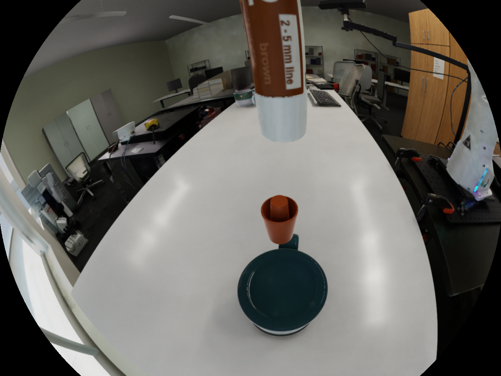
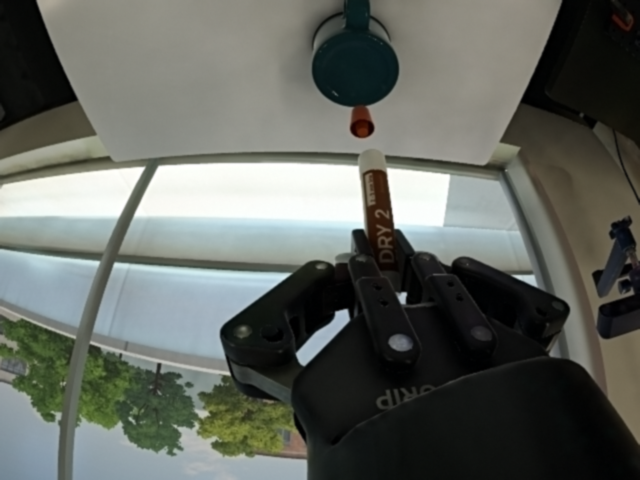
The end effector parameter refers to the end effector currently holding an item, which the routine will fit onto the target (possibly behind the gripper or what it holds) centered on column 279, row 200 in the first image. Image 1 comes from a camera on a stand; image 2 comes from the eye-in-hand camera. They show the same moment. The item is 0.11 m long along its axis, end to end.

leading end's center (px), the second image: (371, 157)
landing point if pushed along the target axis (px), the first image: (286, 194)
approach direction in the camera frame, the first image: [0.15, 0.75, 0.64]
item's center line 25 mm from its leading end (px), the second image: (375, 188)

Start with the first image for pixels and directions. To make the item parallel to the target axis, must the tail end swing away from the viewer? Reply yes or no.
yes

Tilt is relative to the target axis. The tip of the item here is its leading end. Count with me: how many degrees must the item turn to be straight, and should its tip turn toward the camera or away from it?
8 degrees, toward the camera.

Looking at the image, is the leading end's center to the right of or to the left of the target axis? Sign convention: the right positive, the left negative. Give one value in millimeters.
3
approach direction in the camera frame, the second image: [0.04, -0.85, 0.53]
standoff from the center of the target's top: 33 mm
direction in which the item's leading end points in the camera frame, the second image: [0.00, -0.91, 0.42]
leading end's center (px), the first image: (283, 130)
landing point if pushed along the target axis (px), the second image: (367, 128)

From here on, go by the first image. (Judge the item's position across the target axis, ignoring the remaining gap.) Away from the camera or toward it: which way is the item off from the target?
away

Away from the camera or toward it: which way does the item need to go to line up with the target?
toward

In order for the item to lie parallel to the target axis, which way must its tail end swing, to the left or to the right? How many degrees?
left, 1°
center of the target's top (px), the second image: (362, 132)
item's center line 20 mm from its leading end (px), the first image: (280, 79)
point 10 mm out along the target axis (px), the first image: (278, 184)
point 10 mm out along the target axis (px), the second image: (363, 140)
